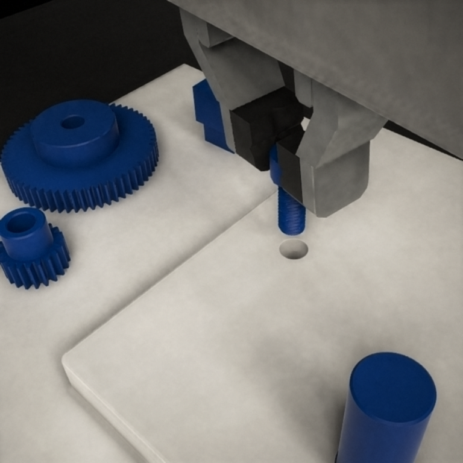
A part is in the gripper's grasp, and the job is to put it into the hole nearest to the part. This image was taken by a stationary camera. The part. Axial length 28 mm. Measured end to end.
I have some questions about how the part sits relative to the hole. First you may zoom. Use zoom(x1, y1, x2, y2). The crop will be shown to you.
zoom(230, 190, 330, 290)
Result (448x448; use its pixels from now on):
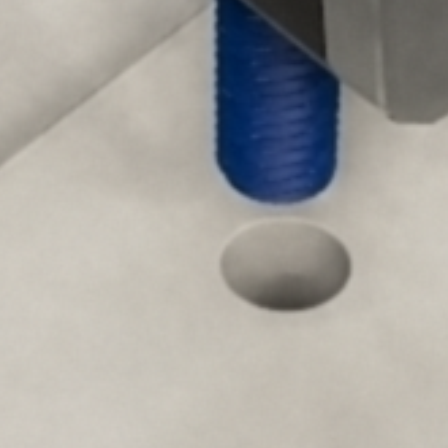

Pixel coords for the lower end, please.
[276, 162]

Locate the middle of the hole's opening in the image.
[285, 262]

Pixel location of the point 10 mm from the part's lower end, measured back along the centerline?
[278, 54]

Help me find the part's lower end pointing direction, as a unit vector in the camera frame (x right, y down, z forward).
[0.06, 0.70, 0.71]

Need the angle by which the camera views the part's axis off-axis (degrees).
45°

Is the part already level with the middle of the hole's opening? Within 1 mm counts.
no

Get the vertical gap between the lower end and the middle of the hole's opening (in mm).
11.3 mm

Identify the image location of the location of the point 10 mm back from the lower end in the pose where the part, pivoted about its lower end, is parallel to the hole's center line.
[279, 51]

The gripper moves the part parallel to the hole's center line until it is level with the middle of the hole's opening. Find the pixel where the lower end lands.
[272, 278]

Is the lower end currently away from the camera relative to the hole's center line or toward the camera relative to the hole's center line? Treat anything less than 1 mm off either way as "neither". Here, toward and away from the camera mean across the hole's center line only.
toward

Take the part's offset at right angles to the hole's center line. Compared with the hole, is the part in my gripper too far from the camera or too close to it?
It's too close to the camera.
